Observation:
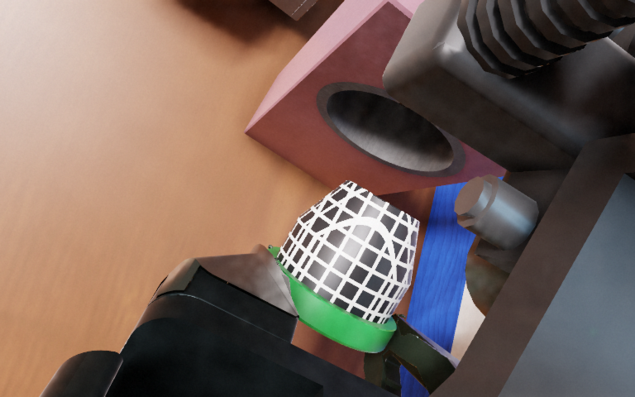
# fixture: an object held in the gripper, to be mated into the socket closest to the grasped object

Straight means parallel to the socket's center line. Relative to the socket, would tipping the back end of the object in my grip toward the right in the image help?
Yes
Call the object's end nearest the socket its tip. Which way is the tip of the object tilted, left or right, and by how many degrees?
Right, 3.7 degrees
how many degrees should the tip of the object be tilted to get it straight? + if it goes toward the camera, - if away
-16.7°
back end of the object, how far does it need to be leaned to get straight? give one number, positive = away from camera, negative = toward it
-16.7°
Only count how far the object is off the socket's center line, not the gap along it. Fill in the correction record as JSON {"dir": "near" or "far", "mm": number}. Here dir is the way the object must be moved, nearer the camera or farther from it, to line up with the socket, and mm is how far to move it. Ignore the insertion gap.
{"dir": "far", "mm": 6}
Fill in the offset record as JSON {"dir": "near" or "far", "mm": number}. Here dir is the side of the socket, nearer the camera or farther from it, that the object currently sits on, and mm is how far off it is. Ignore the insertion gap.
{"dir": "near", "mm": 6}
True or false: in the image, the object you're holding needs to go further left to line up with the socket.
True
